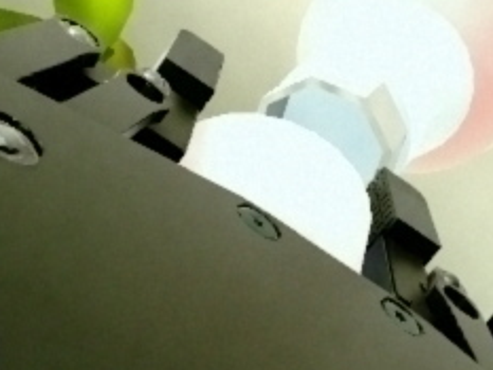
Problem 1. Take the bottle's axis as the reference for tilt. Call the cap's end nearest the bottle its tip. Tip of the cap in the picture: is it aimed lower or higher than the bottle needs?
higher

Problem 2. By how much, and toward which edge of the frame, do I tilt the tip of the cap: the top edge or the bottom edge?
20° toward the bottom edge

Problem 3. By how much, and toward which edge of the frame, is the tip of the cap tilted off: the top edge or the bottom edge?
20° toward the top edge

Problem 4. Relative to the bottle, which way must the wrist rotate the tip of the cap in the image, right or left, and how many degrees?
Right, 5 degrees

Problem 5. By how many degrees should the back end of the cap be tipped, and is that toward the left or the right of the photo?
5°, toward the left.
